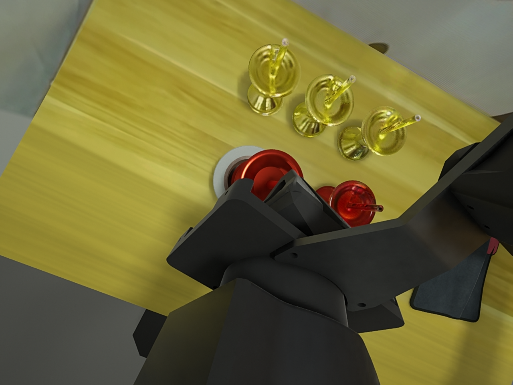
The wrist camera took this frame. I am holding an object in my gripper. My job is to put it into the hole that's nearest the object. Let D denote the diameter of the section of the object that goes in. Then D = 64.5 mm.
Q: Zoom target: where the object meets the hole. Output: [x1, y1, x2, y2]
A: [210, 130, 310, 230]
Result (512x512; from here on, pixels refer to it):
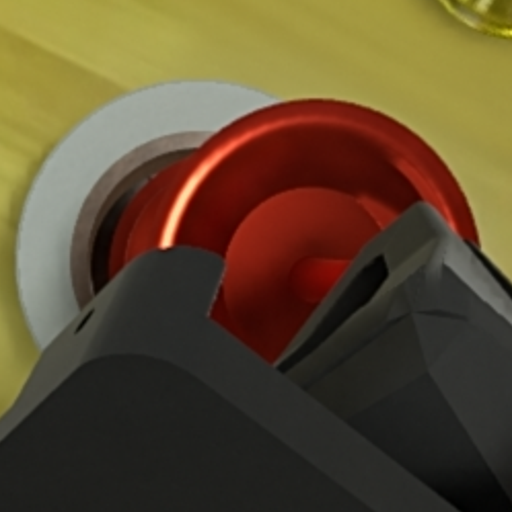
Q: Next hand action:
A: Swing the object's back end 9 degrees left and 4 degrees toward the top of the picture, pivoting on its leading end. Move the object 5.2 mm left and 3.1 mm toward the top of the picture. Then push it straight in.
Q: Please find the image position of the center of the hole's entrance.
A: (202, 261)
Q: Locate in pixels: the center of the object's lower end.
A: (225, 270)
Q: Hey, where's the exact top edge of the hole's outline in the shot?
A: (202, 147)
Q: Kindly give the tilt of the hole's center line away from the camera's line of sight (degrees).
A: 6
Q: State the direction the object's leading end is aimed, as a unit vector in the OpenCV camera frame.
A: [-0.27, -0.07, 0.96]
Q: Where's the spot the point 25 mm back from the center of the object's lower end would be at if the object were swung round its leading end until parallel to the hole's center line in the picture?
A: (236, 265)
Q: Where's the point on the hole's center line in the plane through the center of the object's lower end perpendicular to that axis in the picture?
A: (206, 259)
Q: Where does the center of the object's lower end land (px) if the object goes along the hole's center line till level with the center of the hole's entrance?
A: (220, 272)
